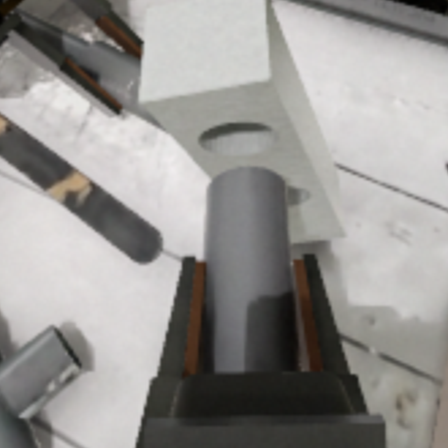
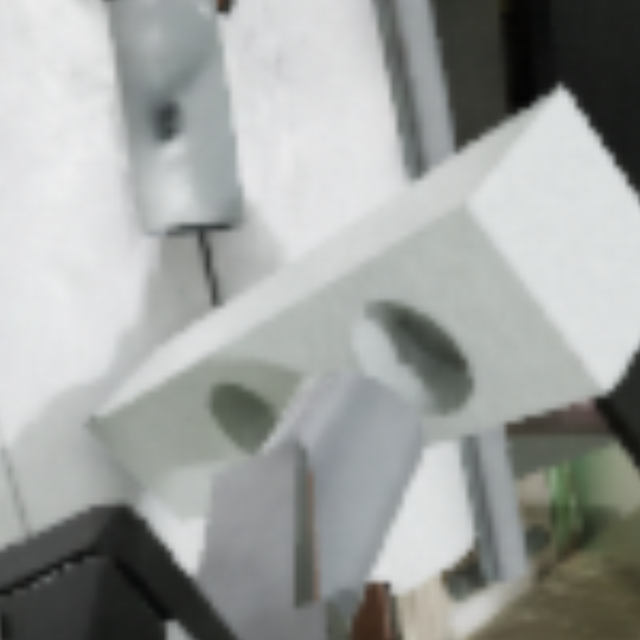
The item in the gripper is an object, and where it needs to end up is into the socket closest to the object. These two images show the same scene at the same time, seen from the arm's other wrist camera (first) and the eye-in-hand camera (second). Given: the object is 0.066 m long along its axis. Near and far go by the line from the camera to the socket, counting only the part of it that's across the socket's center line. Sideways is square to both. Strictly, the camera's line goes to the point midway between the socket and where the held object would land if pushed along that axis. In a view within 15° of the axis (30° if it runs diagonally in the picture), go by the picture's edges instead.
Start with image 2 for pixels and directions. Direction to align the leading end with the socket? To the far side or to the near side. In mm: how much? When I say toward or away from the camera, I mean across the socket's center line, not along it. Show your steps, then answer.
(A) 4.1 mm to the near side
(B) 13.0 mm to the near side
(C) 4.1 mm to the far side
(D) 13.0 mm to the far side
Image 2: leading end at [359, 426], socket at [411, 360]
Image 1: leading end at [246, 190], socket at [238, 139]
Let g be the gap along the axis, d the offset away from image 2's camera, and s the offset to the right in image 2
s ≈ -0.2 mm
In image 2 it looks 16.4 mm out along the axis: 0.79 g + 0.62 d = 16.4
In image 1 it looks 2.2 mm across the axis (right is positive): 0.58 d + 0.82 s = 2.2
Solving: g = 17.6 mm, d = 4.1 mm
=> A
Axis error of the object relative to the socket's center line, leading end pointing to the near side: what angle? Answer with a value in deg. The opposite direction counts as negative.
-13
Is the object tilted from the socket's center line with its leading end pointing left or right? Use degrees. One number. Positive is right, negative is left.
-8
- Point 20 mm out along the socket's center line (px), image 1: [240, 193]
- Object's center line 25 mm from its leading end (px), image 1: [248, 257]
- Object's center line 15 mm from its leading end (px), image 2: [335, 476]
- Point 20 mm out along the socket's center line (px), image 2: [361, 425]
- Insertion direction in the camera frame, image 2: [0.51, -0.72, 0.47]
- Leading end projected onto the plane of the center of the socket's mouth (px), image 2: [402, 369]
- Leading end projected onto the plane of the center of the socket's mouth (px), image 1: [244, 143]
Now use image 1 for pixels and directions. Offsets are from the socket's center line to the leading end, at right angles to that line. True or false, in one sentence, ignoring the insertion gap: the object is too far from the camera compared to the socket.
True, it is too far from the camera.
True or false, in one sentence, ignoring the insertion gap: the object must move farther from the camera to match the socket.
False, it must not move farther from the camera.
